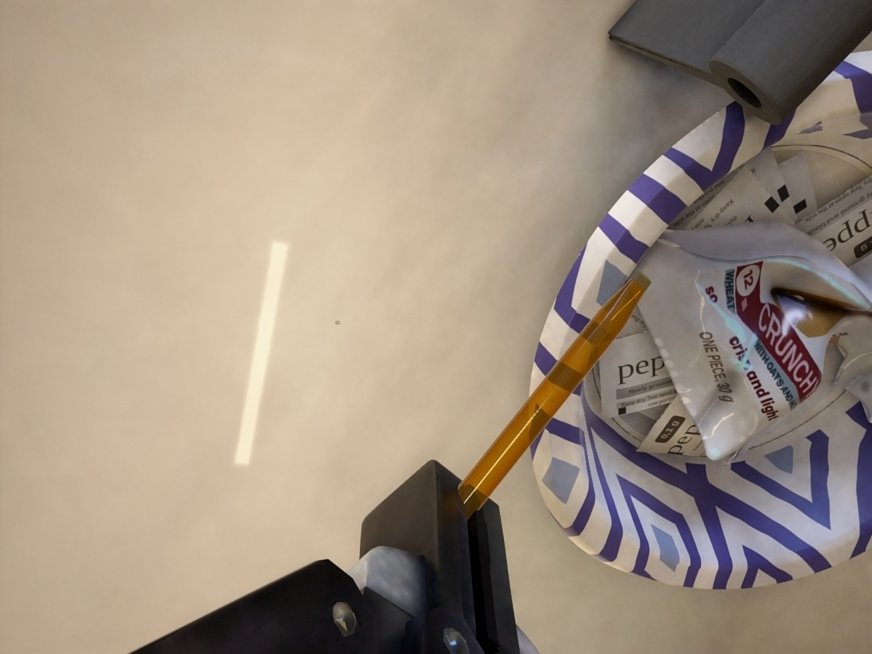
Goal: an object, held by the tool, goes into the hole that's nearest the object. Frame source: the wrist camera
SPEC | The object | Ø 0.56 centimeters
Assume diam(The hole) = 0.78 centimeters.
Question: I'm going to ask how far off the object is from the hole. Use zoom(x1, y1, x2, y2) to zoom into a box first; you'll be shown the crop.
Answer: zoom(402, 0, 872, 470)
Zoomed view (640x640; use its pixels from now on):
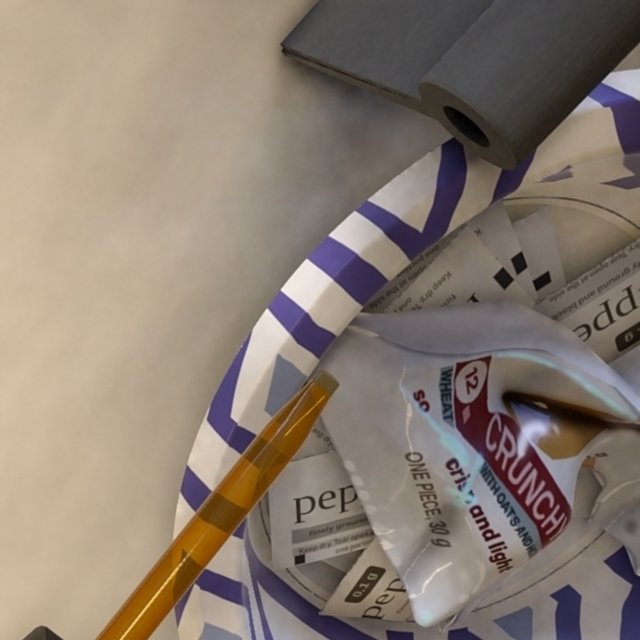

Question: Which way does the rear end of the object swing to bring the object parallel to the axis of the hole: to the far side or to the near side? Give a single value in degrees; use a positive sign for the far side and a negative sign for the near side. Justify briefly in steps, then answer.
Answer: If it were straight, the object would be seen about 89° from end-on
It's seen about 78° from end-on
Its rear end leans 89 - 78 = 11° to the near side, so its leading end points to the far side
Answer: 11

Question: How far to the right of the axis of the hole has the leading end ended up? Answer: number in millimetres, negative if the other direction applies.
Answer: 10.0

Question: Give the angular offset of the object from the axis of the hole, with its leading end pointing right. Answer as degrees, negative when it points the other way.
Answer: -5

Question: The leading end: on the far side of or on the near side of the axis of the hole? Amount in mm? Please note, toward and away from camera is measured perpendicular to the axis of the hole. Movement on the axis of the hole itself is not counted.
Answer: near side, 0.1 mm

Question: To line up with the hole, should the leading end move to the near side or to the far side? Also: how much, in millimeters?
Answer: far side, 0.1 mm

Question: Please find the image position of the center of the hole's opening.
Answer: (466, 126)

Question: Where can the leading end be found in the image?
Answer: (330, 376)

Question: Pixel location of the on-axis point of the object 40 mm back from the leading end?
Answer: (145, 608)

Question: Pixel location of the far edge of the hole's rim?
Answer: (461, 133)

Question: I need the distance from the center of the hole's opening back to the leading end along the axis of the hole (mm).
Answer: 34.6 mm

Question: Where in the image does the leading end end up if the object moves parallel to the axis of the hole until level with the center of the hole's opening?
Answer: (526, 178)
